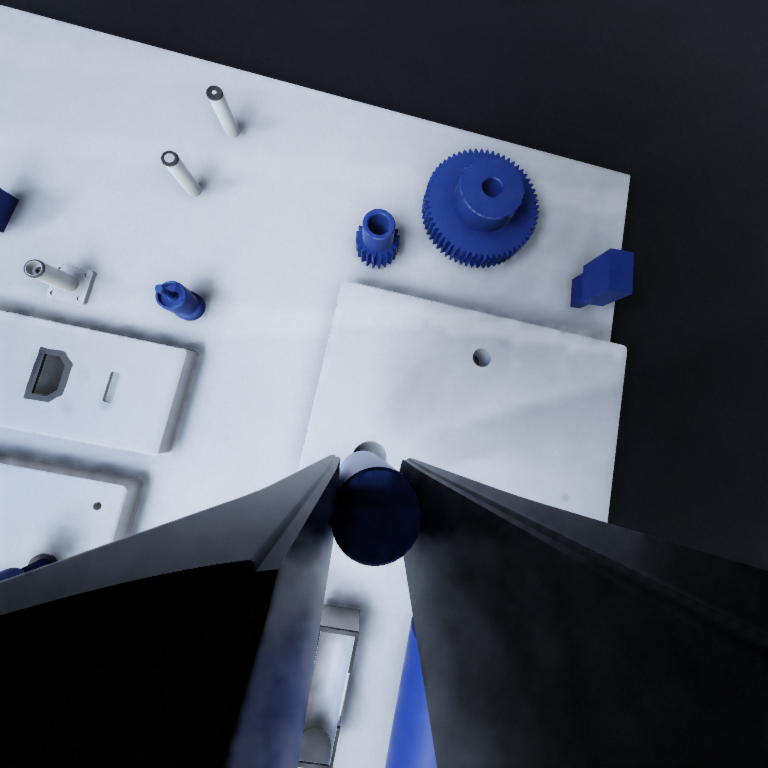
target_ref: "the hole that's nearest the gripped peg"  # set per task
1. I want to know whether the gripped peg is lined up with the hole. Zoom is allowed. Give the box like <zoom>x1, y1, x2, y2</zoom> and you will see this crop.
<zoom>240, 410, 460, 630</zoom>
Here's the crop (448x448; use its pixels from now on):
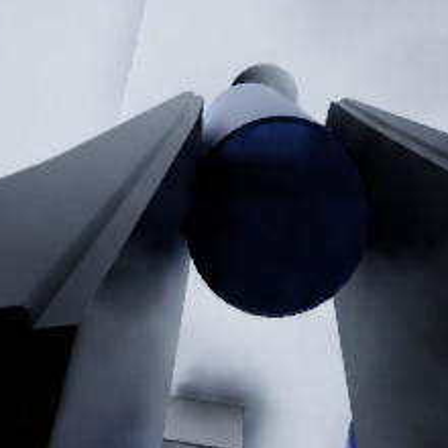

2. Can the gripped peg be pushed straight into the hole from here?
Not yet. Swing the gripped peg's tail end 3° left and 5° down in the image, pivoting on its leading end. Shift the gripped peg 4 mm right and 1 mm down in the image. Then slide it straight in.

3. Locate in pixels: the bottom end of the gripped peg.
(248, 131)

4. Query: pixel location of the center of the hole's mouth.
(265, 101)

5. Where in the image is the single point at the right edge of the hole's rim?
(302, 100)

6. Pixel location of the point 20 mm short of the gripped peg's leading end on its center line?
(256, 152)

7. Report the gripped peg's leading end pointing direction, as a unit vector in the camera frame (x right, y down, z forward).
[-0.13, 0.18, 0.97]

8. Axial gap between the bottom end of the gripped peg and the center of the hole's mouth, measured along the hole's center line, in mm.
Can't tell exactly when looking along the axis: probably 25 to 39 mm. A side view would settle it.

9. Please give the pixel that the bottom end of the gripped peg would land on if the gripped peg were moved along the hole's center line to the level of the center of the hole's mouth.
(249, 97)

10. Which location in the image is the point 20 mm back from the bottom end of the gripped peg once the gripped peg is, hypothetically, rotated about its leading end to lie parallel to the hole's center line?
(247, 166)
